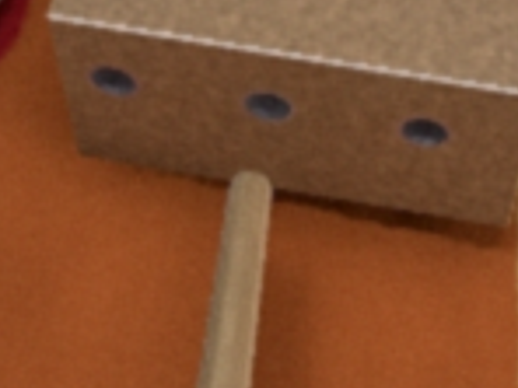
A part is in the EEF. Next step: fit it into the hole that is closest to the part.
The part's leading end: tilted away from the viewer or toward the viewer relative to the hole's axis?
Away
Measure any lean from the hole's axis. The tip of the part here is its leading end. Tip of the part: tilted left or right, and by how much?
Left by 4°
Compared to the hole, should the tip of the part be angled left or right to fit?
Right.
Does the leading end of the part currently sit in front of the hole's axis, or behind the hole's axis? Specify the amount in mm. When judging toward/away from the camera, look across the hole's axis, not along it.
4.7 mm in front
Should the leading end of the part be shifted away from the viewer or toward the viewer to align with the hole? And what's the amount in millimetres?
4.7 mm away
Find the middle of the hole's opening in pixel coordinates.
[267, 106]
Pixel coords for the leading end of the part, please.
[251, 182]
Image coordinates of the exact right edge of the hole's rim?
[290, 112]
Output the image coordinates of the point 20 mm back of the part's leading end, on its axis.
[235, 303]
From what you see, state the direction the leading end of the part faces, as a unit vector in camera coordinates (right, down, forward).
[0.06, -0.69, 0.72]
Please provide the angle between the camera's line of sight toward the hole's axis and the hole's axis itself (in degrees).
58
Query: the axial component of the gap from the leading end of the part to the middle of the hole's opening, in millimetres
14.3
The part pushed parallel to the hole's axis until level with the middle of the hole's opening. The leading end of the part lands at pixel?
[274, 87]
